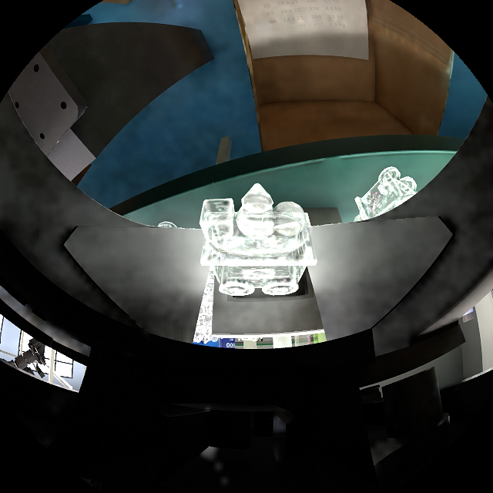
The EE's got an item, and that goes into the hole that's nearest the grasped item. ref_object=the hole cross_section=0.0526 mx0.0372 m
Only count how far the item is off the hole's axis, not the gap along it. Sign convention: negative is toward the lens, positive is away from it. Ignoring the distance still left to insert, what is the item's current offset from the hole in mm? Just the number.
-2

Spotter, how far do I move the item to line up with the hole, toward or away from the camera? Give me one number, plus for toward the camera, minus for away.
-2 mm

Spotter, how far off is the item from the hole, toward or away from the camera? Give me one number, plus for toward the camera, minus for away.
+2 mm

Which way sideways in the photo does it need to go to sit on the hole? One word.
right

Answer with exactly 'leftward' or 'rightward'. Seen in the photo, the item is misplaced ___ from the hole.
leftward
